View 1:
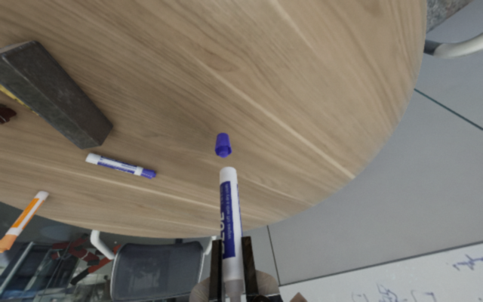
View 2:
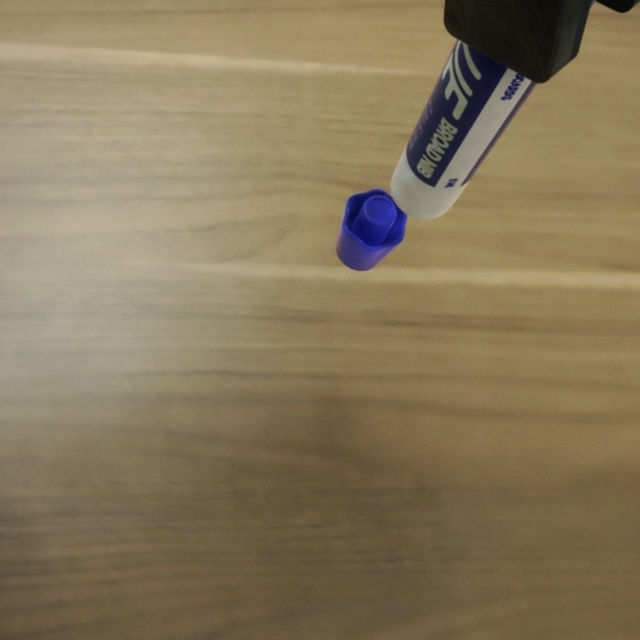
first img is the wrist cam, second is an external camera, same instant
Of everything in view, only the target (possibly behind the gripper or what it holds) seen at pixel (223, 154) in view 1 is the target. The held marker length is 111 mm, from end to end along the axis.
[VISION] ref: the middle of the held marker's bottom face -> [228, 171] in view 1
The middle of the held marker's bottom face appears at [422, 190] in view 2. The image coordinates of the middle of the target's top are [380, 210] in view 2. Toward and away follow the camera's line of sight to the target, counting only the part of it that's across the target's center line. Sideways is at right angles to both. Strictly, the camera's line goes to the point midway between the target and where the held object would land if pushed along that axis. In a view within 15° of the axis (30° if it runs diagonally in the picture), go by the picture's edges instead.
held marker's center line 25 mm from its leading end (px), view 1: [229, 192]
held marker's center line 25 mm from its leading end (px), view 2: [451, 139]
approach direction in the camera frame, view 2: [-0.15, 0.29, 0.95]
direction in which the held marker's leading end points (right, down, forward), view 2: [-0.14, 0.29, 0.95]
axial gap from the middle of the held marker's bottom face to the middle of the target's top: 19 mm
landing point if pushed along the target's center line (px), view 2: [403, 219]
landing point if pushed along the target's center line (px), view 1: [227, 158]
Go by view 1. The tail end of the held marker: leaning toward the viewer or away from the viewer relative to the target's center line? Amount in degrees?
1.0 degrees toward
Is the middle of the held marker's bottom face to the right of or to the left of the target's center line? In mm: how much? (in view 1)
4 mm right
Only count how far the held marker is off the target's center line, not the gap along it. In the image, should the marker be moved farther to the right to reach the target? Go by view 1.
No
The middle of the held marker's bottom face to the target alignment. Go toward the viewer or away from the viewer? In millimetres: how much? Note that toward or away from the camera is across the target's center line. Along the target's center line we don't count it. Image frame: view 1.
6 mm toward
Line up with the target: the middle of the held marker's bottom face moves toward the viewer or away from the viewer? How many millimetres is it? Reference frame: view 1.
6 mm toward
